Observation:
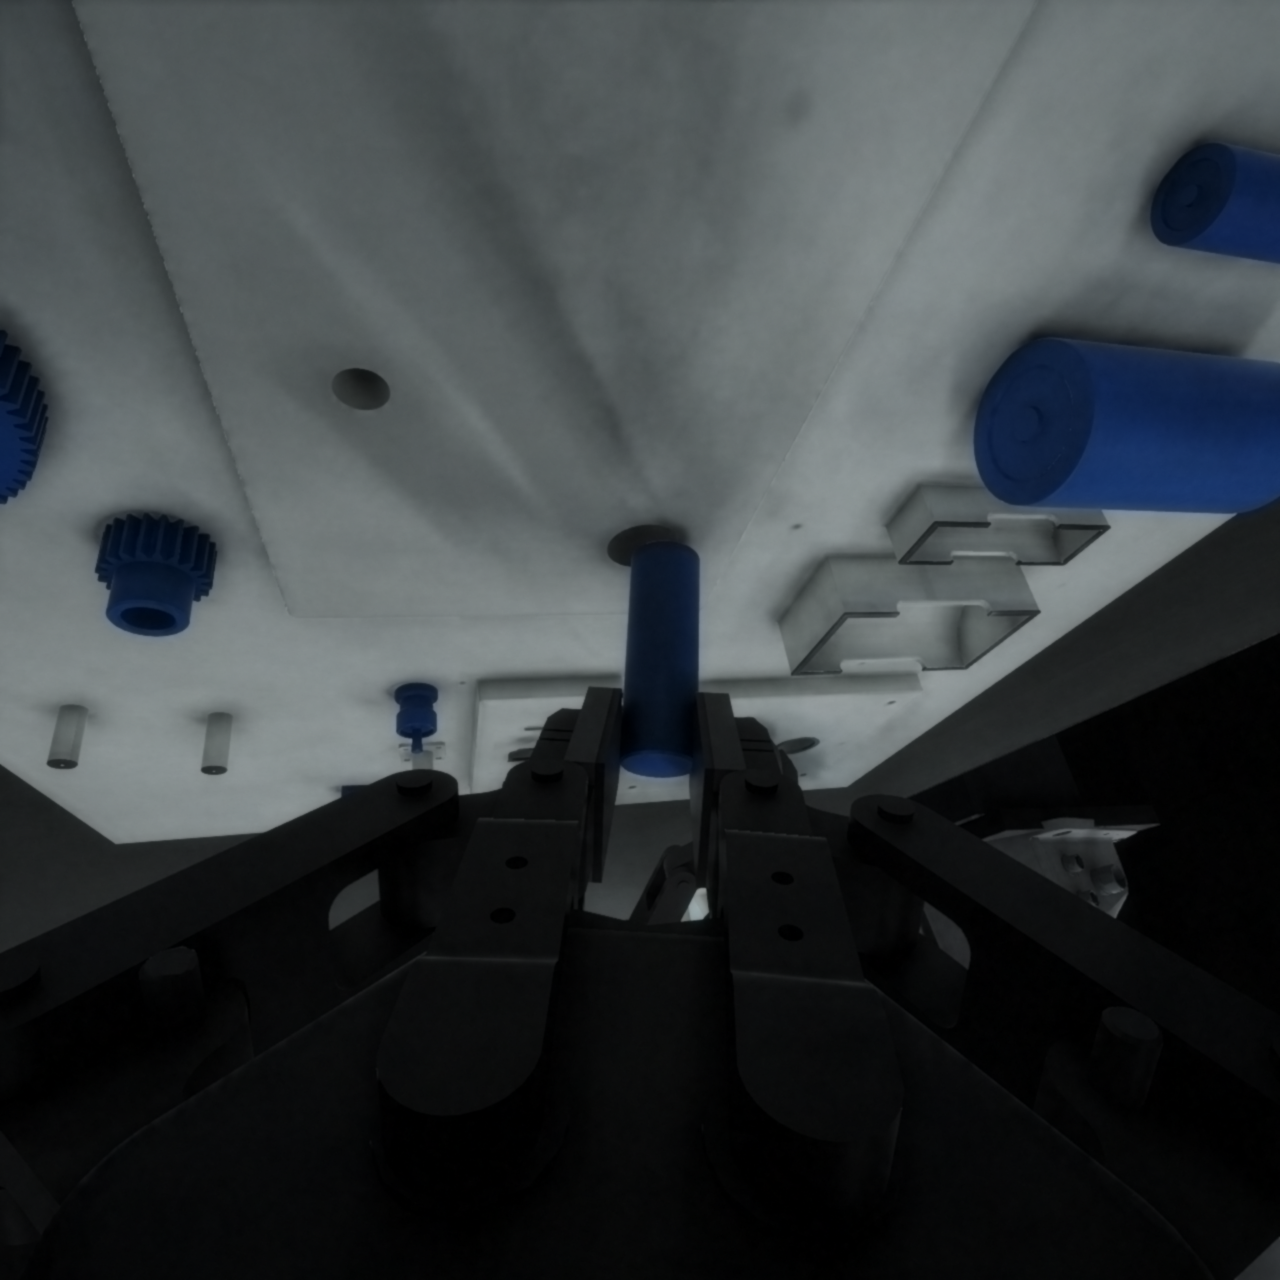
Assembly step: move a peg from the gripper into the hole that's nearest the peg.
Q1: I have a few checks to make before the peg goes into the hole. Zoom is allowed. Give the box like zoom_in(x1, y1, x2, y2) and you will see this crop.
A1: zoom_in(420, 460, 820, 860)
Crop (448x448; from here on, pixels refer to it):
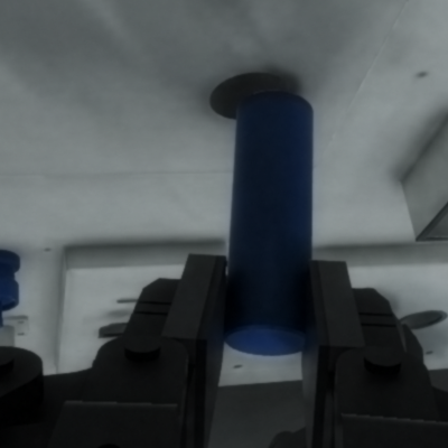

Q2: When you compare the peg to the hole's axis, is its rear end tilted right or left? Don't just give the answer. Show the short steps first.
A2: Leading end at (275, 110)
50 mm back along its center line: (265, 341)
If it were straight, that would be at (318, 339)
The difference has a component of 52.4 px left
At about 5.52 px/mm, that's 52.4 / 5.52 = 9.5 mm
Its rear end leans asin(9.5 / 50) = 11° that way, so its leading end points right
Answer: Left

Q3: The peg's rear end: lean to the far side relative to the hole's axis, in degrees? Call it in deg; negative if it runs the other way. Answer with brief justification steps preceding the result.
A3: If it were straight, the peg would be seen about 57° from end-on
It's seen about 56° from end-on
Its rear end leans 57 - 56 = 1° to the near side, so its leading end points to the far side
Answer: -1
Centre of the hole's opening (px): (249, 97)
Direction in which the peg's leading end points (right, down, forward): [0.05, -0.88, 0.46]
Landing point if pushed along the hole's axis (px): (272, 94)
